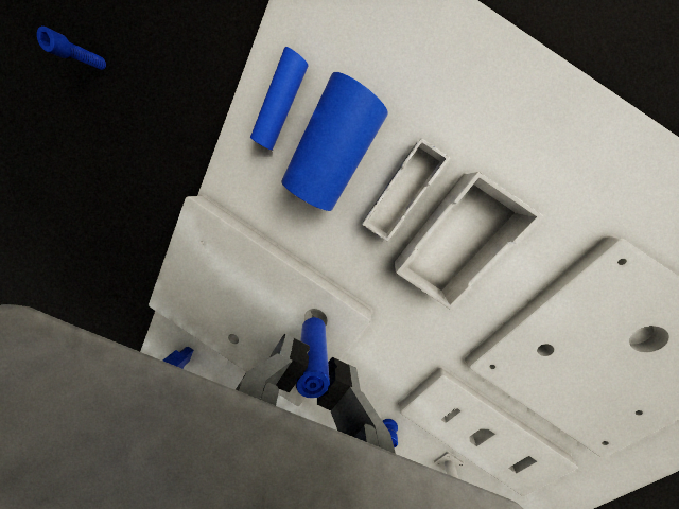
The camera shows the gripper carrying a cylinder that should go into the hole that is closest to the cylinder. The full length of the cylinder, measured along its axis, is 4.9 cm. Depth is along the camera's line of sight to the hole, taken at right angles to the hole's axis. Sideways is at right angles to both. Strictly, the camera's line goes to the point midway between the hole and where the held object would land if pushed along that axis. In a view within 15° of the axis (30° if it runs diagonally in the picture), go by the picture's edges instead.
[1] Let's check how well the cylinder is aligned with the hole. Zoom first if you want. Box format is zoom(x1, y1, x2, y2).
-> zoom(250, 280, 360, 390)
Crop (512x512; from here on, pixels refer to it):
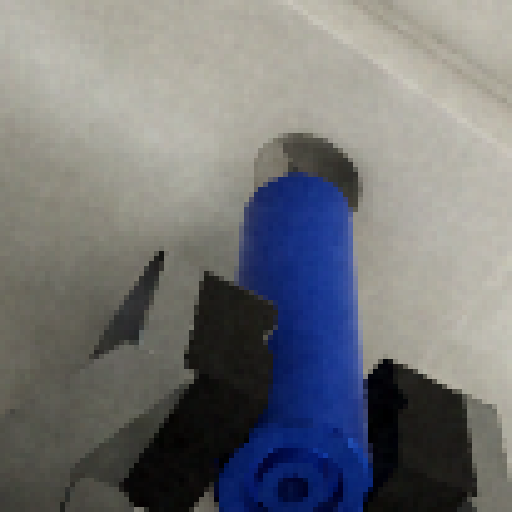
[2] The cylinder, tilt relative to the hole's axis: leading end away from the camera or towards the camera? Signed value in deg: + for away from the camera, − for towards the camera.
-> +9
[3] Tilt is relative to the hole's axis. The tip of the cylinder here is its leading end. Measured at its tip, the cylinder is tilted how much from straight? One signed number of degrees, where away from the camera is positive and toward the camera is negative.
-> +9°
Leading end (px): (296,221)
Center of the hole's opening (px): (305,183)
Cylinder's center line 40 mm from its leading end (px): (293,422)
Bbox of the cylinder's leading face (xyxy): [241, 172, 351, 268]
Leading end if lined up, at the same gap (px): (295,201)
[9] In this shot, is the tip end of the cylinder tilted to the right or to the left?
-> It's tilted to the left.
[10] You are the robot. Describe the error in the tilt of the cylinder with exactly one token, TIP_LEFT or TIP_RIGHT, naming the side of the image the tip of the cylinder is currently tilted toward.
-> TIP_LEFT
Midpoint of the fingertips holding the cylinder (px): (299,360)
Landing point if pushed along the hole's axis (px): (306,202)
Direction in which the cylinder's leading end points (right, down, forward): [-0.10, -0.25, 0.96]
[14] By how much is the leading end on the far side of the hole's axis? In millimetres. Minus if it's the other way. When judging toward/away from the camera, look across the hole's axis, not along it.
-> +2.9
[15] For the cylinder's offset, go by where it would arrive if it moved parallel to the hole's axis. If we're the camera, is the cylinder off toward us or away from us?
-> away from us
